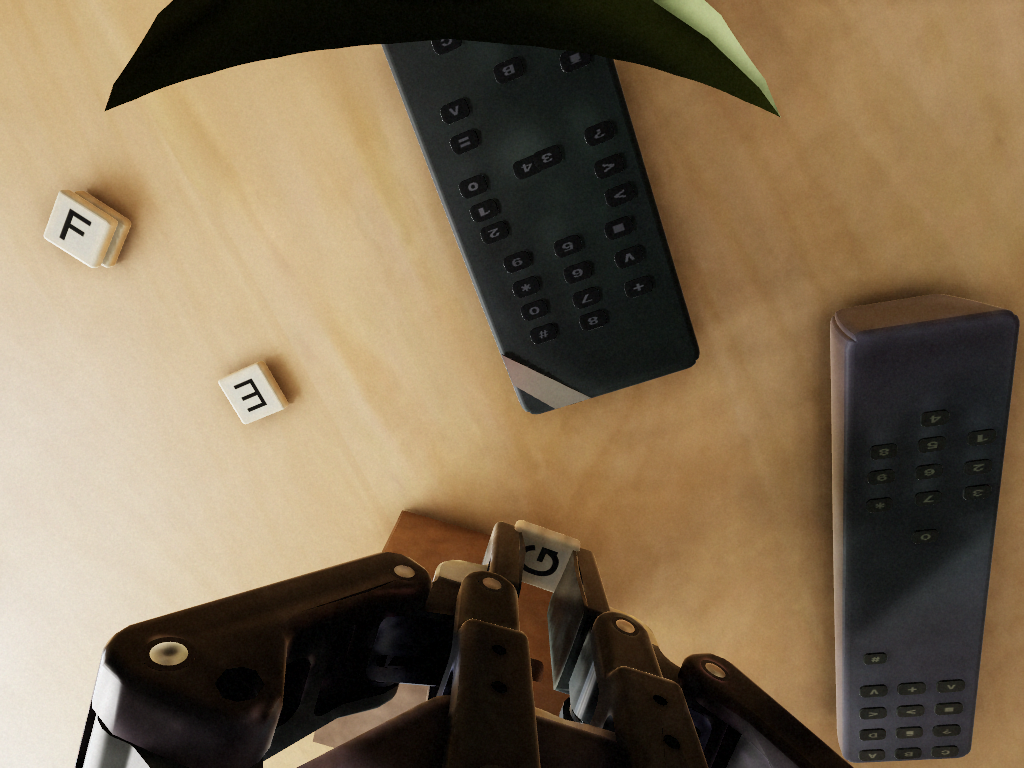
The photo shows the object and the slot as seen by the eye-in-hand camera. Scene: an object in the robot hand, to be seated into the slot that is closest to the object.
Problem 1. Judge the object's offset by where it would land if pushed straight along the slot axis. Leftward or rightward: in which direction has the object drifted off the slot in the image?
Leftward
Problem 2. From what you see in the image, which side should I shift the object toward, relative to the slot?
The right
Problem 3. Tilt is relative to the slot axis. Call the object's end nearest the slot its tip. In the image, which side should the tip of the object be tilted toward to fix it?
Right
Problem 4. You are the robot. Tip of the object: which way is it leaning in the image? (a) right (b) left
b
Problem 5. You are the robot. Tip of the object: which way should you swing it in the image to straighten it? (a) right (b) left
a
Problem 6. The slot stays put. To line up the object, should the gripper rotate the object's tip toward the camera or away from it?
Rotate the tip 6° toward the camera.
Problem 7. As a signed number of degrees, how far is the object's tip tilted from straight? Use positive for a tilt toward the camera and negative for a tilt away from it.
-6°
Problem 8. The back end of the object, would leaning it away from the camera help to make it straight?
Yes
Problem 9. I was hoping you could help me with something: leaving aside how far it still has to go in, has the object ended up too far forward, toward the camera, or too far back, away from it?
back
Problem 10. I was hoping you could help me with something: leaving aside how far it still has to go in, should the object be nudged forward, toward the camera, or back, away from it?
forward
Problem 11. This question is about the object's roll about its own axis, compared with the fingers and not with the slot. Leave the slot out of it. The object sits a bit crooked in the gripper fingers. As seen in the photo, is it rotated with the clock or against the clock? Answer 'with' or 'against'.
with
